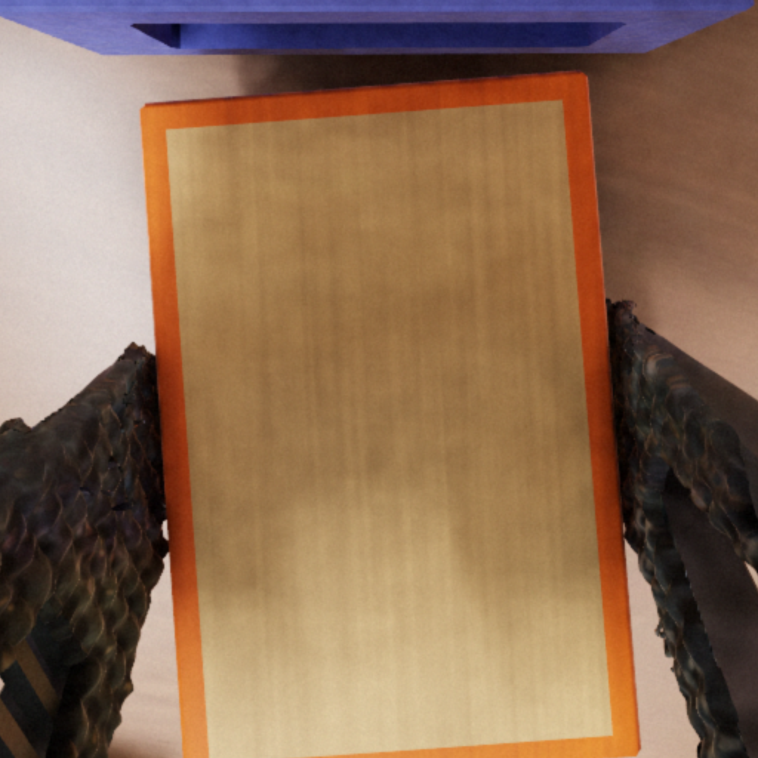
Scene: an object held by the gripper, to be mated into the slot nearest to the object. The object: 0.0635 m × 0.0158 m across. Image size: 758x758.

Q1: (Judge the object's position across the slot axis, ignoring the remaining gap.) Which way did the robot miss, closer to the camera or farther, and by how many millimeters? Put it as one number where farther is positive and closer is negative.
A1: +6 mm

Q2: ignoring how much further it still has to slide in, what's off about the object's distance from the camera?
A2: it's too far

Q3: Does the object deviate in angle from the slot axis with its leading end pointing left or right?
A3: left

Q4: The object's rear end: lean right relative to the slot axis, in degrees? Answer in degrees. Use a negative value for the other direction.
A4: +4

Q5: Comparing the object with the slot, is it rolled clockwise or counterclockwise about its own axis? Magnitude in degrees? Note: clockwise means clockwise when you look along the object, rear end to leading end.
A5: counterclockwise, 2°

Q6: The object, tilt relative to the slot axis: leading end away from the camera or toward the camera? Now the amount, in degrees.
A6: 0°

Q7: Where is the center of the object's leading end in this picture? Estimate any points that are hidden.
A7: (365, 91)

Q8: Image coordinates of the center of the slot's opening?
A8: (381, 36)

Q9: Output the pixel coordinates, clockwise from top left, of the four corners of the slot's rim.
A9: (126, 23), (629, 22), (586, 47), (173, 48)

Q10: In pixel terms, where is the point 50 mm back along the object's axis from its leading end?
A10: (390, 420)

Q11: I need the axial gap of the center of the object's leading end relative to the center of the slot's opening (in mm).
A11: 7 mm

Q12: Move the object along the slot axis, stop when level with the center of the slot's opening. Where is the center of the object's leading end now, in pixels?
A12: (365, 44)
